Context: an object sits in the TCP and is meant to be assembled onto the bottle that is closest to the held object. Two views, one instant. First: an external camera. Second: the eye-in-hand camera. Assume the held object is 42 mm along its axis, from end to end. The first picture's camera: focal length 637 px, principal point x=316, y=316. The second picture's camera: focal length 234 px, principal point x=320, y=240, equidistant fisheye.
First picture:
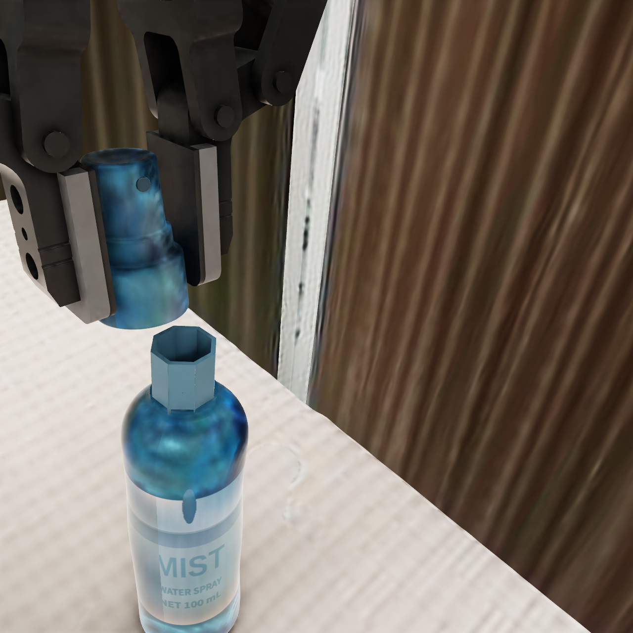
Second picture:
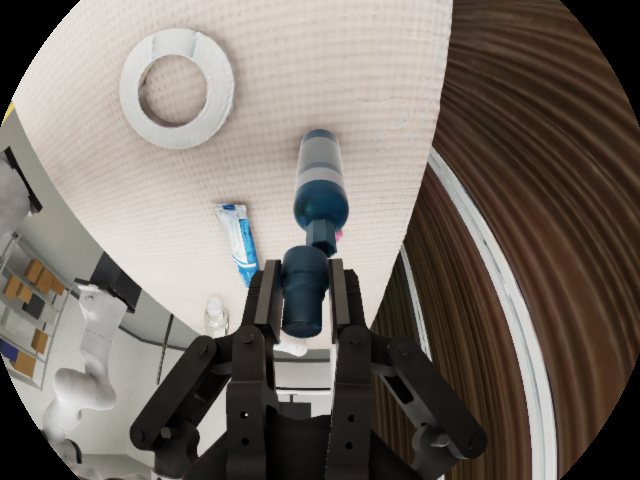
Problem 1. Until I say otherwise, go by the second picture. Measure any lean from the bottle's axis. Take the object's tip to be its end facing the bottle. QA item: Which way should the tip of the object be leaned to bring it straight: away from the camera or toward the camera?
The tip should be leaned 7.4° toward the camera.

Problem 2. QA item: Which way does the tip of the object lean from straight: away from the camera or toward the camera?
The tip leans 7.4° away from the camera.
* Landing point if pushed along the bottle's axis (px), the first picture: x=144, y=343
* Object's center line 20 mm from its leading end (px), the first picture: x=133, y=240
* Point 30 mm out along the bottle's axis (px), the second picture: x=322, y=296

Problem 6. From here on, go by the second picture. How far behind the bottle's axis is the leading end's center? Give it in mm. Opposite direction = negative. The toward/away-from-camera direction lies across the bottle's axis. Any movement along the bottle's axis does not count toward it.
-6.1

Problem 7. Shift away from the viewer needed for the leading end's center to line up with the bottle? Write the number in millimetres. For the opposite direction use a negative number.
6.1
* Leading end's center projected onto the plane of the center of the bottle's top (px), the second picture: x=306, y=243
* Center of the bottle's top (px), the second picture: x=321, y=250
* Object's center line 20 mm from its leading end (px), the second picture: x=305, y=290
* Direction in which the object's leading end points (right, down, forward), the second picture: [-0.02, -0.68, 0.74]

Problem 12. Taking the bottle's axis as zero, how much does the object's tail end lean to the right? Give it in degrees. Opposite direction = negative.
0.2
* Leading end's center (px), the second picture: x=305, y=260
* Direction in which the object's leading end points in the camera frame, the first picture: [-0.03, 0.87, 0.49]
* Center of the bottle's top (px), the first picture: x=183, y=344

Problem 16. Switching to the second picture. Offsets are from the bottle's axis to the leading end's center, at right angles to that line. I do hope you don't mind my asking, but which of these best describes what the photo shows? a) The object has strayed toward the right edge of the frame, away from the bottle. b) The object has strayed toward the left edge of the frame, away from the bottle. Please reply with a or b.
b
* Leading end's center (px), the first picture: x=142, y=309
